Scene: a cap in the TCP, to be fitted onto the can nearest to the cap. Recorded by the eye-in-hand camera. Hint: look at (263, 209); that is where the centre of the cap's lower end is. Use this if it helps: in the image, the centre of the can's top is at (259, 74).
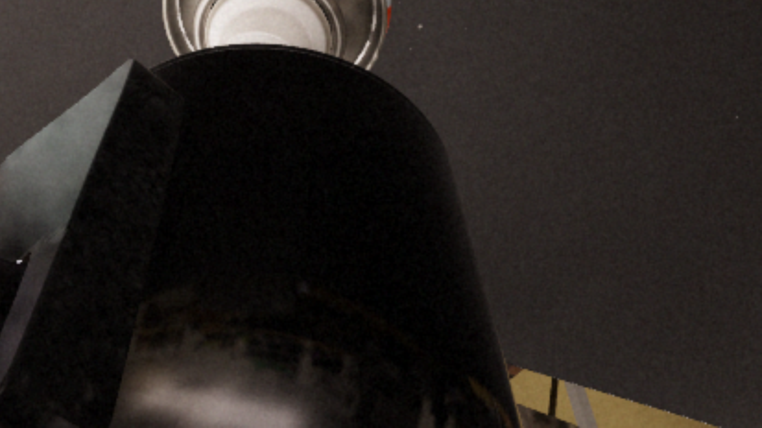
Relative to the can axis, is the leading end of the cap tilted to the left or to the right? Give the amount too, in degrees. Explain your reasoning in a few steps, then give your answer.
Leading end at (263, 209)
30 mm back along its center line: (243, 418)
If it were straight, that would be at (225, 418)
The difference has a component of 16.7 px to the right
At about 10.02 px/mm, that's 16.7 / 10.02 = 1.7 mm
Its back end leans asin(1.7 / 30) = 3° that way, so its leading end points to the left
Final answer: Left, 3°
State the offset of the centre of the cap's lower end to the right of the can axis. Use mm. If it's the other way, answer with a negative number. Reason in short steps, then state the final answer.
Leading end at (263, 209), can at (259, 74)
Gap along the axis ≈ 35.3 mm
Pushed straight on, it lands at (287, 80)
Its miss has a component of 29.0 px to the right
Scale that way ≈ 5.27 px/mm
Offset = 29.0 / 5.27 = 5.5 mm
Final answer: 5.5
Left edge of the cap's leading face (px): (75, 175)
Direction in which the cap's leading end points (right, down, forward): [0.04, -0.54, 0.84]
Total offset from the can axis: 5.5 mm
